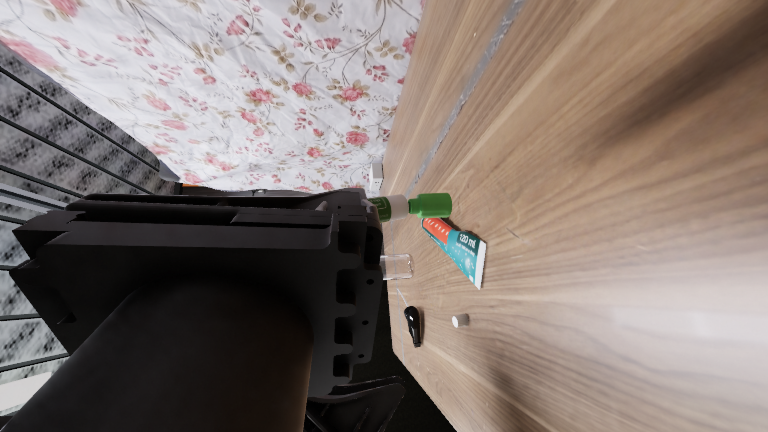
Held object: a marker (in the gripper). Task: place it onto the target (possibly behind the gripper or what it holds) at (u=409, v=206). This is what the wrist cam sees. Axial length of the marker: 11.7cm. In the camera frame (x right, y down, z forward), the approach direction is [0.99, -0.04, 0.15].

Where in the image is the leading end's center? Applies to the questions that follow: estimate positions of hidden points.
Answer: (402, 206)
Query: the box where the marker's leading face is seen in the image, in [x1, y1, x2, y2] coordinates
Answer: [395, 193, 409, 218]
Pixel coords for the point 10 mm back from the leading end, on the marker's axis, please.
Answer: (389, 208)
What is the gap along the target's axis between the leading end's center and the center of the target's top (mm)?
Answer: 4.3 mm
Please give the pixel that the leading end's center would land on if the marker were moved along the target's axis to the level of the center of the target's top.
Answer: (408, 206)
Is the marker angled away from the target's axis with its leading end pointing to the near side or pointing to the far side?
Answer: Far side
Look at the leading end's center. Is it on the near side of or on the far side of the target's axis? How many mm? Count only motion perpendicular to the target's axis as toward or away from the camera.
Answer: Unclear from this view: probably between 1.0 mm to the near side and 11.0 mm to the far side. A closer look or another angle would help.
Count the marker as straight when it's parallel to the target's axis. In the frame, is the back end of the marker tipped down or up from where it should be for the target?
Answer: down
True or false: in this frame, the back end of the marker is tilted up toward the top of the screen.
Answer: False
